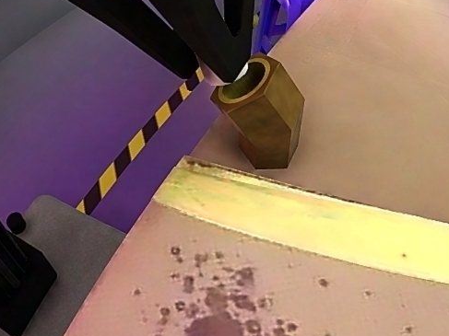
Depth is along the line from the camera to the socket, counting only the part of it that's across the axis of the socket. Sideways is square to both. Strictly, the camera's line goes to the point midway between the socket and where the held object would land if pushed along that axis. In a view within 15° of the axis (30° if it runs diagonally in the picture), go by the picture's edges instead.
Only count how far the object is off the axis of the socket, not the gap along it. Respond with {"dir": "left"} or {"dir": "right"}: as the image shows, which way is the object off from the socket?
{"dir": "left"}
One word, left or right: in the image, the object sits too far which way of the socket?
left
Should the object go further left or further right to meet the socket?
right
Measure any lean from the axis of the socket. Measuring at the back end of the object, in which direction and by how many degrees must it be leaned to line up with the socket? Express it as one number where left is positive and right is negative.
+17°
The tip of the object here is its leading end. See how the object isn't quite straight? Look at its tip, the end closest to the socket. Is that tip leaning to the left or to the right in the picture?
Left
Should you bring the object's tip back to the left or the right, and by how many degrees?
The right, 17°
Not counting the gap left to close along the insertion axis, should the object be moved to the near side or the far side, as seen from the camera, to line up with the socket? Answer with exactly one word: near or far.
near
